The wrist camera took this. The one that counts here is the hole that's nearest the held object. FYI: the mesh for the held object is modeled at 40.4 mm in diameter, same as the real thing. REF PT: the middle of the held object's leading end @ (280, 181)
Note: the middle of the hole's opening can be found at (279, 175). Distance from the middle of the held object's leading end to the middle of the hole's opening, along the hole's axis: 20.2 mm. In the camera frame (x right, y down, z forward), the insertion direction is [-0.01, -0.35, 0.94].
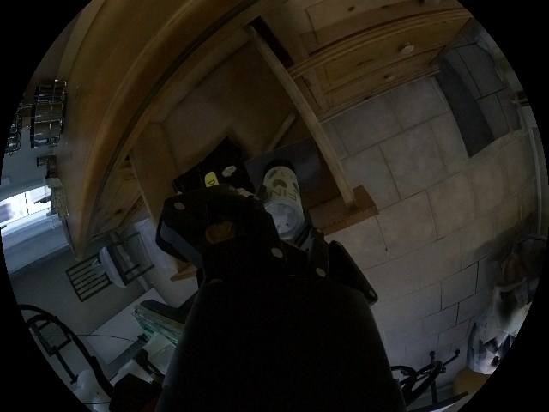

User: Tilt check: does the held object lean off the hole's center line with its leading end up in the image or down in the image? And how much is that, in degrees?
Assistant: 8.3° up

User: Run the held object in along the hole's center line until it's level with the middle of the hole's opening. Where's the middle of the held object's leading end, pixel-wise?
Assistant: (279, 177)

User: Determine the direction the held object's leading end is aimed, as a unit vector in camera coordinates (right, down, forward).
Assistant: [0.03, -0.48, 0.88]

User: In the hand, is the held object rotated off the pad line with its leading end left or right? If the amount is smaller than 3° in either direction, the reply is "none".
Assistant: none

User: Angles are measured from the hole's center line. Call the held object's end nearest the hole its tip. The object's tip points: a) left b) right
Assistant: b

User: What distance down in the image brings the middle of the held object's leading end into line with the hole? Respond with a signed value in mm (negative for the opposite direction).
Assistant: -3

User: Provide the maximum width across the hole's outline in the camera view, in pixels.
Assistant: 33

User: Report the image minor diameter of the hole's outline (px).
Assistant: 32

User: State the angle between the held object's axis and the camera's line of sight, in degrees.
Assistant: 21.1
